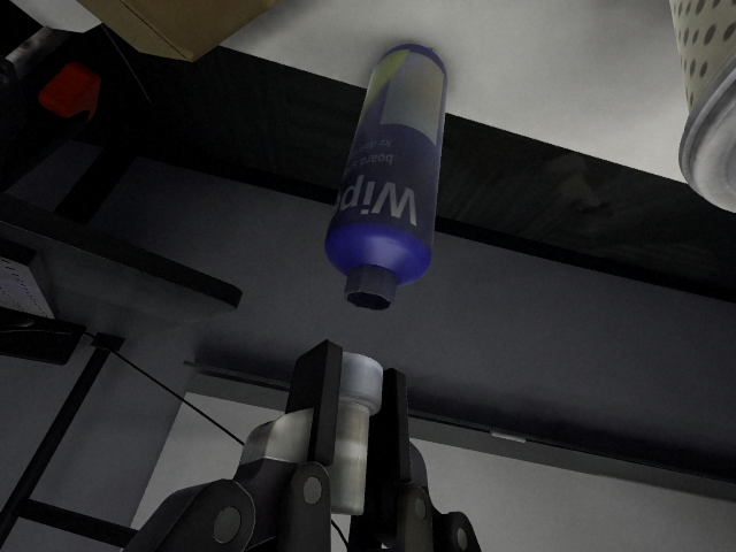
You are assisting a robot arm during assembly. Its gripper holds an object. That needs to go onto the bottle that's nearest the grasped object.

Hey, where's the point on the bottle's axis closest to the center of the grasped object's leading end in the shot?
[354, 368]
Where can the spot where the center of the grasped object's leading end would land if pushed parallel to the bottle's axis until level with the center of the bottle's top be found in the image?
[361, 301]
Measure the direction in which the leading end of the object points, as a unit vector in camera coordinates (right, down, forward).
[0.06, -0.75, 0.65]
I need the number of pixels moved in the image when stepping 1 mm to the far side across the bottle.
0.8
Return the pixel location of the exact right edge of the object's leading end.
[382, 372]
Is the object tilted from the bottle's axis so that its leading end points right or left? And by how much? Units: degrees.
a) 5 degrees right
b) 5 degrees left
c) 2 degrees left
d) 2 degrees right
b
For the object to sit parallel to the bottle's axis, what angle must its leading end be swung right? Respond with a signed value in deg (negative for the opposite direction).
5
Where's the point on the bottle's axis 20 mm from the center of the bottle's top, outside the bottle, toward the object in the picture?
[359, 346]
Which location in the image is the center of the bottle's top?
[368, 301]
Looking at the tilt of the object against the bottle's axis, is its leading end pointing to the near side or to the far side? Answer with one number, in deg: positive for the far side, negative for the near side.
16
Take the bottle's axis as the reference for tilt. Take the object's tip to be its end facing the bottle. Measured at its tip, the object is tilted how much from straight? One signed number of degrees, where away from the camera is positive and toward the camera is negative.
+16°
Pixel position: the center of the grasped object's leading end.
[347, 368]
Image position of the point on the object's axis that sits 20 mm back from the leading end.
[341, 421]
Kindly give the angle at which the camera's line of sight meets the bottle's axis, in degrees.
70
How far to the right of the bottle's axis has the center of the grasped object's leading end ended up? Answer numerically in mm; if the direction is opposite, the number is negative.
-3.0
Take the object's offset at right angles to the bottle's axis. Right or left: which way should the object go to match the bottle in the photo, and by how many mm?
Right, 3.0 mm
